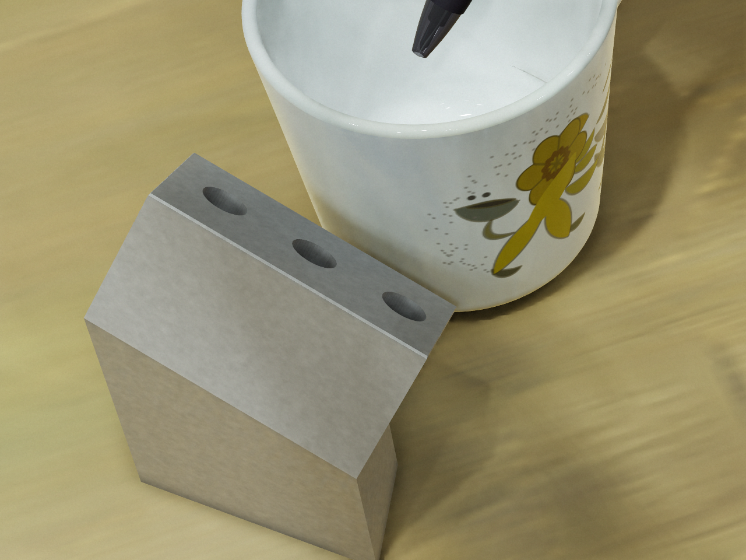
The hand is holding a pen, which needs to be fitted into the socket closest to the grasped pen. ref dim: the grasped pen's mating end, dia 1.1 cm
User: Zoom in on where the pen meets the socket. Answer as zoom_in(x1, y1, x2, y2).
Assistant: zoom_in(170, 0, 580, 410)
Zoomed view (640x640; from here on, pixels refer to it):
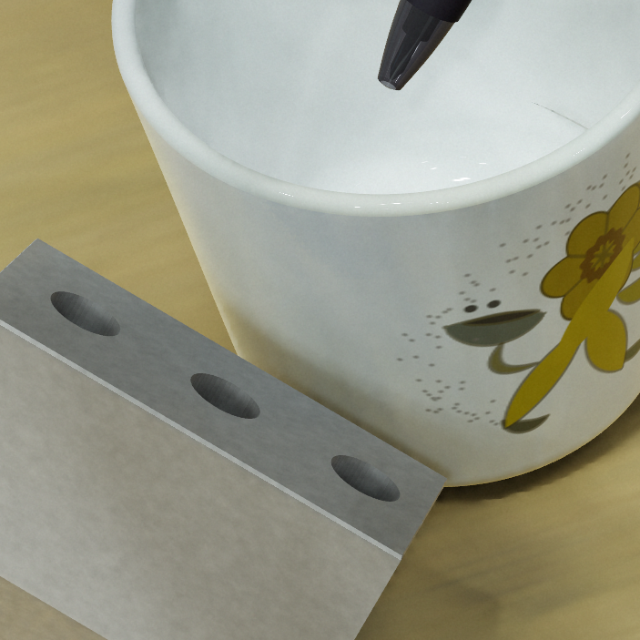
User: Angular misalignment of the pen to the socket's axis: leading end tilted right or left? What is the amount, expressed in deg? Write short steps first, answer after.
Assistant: Leading end at [388, 85]
10 mm back along its center line: [418, 28]
If it were straight, that would be at [419, 29]
The difference has a component of 1.6 px left
At about 6.68 px/mm, that's 1.6 / 6.68 = 0.2 mm
Its tail end leans asin(0.2 / 10) = 1° that way, so its leading end points right
Final answer: Right, 1°
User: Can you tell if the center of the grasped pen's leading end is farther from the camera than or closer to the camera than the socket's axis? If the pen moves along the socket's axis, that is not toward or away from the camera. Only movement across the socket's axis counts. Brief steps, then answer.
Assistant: Leading end at [388, 85], socket at [225, 395]
Gap along the axis ≈ 55.5 mm
Pushed straight in, it lands at [221, 384]
Its miss has a component of 7.9 px farther from the camera
Scale that way ≈ 2.36 px/mm
Offset = 7.9 / 2.36 = 3.3 mm
Final answer: Farther
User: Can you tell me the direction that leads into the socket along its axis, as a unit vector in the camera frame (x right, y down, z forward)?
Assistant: [-0.46, 0.81, 0.36]
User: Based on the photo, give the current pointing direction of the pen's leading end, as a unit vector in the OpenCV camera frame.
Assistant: [-0.44, 0.82, 0.38]
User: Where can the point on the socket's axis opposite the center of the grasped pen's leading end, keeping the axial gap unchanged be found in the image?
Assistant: [393, 95]
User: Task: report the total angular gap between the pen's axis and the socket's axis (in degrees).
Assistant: 1°
